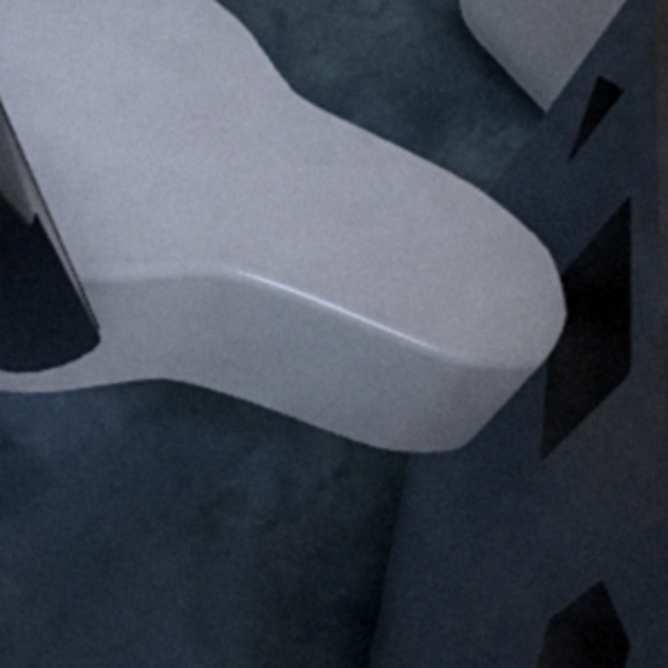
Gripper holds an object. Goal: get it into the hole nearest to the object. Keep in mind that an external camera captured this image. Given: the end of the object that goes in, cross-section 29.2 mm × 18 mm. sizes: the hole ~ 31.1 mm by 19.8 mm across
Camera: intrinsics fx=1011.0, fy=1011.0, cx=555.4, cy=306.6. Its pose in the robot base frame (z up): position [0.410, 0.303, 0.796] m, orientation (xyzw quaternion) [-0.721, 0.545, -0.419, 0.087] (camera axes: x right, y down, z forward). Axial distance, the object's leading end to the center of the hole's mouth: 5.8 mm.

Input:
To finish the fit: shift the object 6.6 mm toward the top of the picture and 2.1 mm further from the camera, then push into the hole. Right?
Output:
Yes. It's already straight, so go ahead.
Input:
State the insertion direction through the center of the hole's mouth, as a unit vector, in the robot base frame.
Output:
[0.00, -1.00, 0.00]
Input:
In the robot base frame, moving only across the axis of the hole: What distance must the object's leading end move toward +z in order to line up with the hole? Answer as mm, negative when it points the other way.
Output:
3.3
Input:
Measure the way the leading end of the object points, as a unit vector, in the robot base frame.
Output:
[-0.01, -1.00, -0.02]
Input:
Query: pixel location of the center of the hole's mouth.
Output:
(587, 323)
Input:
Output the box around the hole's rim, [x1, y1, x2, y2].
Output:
[539, 192, 631, 463]
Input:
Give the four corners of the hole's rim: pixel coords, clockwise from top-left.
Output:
(631, 192), (631, 374), (539, 463), (553, 284)
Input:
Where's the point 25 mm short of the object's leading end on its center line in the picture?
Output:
(340, 269)
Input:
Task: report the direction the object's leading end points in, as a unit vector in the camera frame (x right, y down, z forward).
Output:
[0.85, 0.41, 0.34]
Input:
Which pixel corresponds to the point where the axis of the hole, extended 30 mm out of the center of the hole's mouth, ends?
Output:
(366, 223)
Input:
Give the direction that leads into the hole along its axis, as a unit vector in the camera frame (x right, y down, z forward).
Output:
[0.86, 0.39, 0.33]
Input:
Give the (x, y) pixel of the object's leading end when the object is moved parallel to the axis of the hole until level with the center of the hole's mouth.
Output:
(571, 373)
